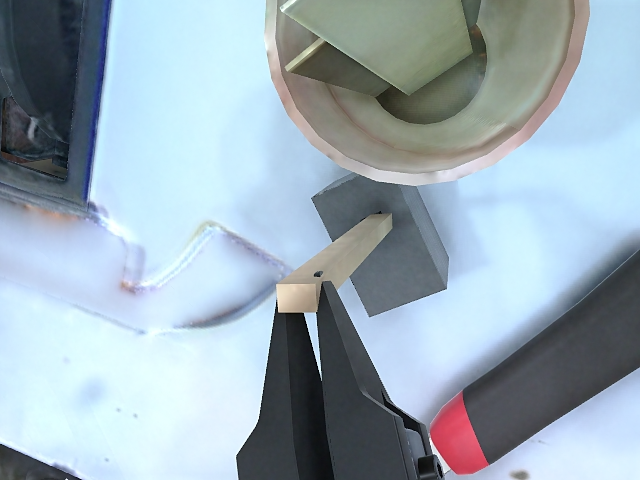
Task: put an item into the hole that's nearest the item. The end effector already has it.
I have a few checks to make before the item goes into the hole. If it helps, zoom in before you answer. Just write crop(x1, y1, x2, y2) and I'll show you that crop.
crop(320, 180, 420, 280)
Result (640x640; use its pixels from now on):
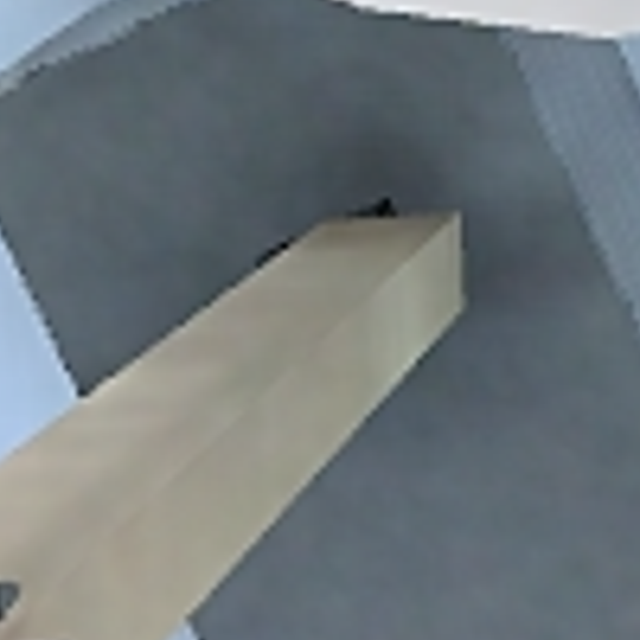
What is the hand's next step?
Tilt the item's rear end 5° toward the bottom of the picture, pivoting on its leading end. Turn it 20° anticlockwise, as seen from its rear end. Shift the item 4 mm to the left and 2 mm toward the bottom of the picture. Then push it straight in.
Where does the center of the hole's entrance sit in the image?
(342, 277)
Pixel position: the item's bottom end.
(395, 263)
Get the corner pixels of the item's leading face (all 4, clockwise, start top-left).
(323, 219), (460, 212), (466, 307), (330, 313)
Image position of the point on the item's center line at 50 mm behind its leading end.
(232, 408)
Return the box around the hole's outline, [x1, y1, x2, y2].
[250, 197, 435, 356]
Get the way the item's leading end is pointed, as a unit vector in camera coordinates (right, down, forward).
[0.27, -0.17, 0.95]
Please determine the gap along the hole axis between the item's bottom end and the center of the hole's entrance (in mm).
2 mm
